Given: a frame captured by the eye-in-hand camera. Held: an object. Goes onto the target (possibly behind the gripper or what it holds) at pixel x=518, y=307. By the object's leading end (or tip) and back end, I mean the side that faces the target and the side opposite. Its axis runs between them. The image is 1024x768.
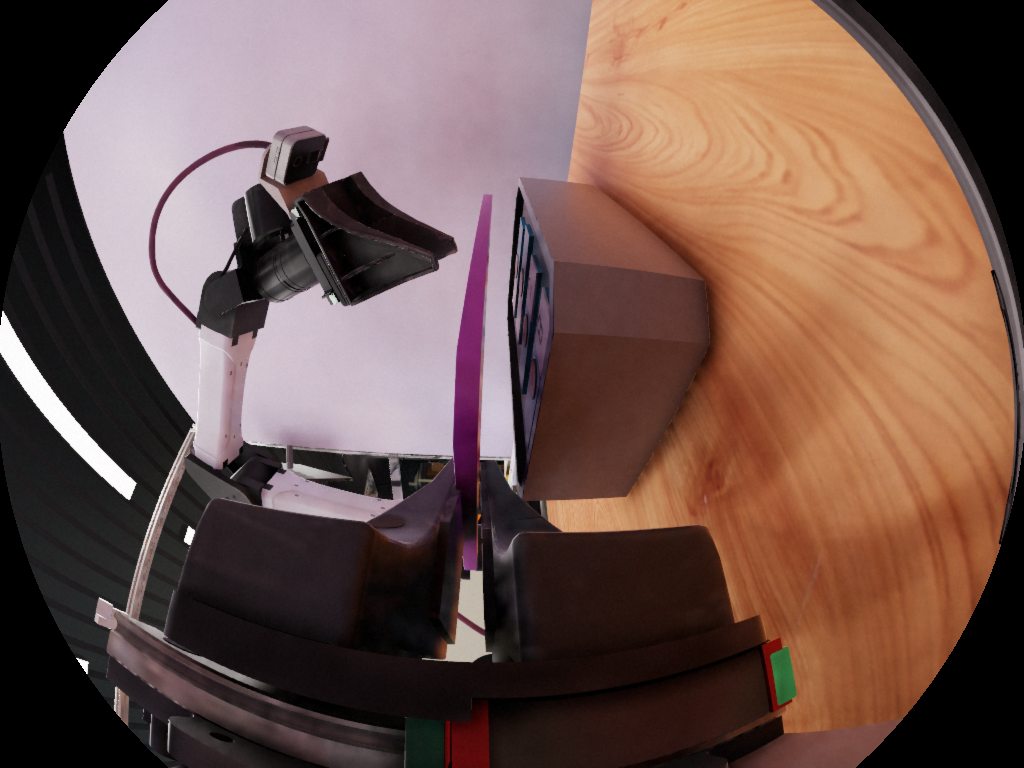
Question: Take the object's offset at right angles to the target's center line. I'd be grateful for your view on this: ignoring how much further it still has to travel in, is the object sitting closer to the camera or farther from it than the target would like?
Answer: closer
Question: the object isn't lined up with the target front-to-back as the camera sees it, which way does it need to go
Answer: back, away from the camera
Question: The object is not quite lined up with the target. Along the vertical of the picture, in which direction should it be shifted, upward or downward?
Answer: Upward
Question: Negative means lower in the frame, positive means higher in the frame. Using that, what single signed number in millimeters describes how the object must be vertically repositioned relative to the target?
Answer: +26 mm
